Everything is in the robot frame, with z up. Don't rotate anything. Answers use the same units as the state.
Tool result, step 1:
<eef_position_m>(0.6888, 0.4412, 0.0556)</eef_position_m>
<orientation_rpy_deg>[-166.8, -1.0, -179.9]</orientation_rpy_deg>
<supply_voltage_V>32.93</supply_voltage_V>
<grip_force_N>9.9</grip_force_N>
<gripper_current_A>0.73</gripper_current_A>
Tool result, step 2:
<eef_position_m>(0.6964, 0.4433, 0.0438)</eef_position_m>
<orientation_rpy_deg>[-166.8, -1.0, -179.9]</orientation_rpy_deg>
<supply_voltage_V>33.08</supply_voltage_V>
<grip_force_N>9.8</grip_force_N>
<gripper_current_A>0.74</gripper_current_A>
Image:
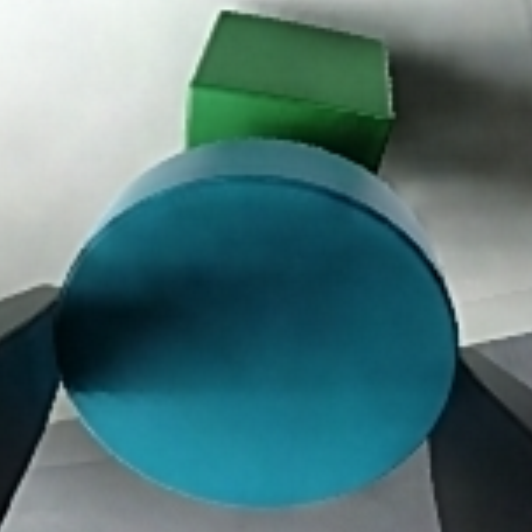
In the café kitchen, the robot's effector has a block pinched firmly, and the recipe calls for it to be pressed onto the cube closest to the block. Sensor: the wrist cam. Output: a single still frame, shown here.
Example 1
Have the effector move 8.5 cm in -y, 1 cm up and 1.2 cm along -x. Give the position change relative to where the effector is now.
(-0.0120, -0.0850, 0.0100)
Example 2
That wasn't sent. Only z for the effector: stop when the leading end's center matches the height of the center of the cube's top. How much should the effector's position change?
(0.0000, 0.0000, -0.0121)
